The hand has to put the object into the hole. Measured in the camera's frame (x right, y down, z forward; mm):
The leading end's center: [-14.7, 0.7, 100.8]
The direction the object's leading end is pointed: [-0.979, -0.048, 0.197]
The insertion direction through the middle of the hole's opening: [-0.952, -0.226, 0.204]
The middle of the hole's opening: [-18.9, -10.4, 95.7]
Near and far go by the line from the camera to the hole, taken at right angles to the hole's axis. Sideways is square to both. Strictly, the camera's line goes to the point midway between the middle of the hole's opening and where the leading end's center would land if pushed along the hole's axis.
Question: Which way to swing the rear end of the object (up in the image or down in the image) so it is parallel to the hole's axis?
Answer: down
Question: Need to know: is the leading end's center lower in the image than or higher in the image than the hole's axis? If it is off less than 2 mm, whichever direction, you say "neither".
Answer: lower
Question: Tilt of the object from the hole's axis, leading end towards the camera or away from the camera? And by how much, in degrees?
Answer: 0°
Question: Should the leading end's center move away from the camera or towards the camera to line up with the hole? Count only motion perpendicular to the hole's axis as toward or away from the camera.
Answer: towards
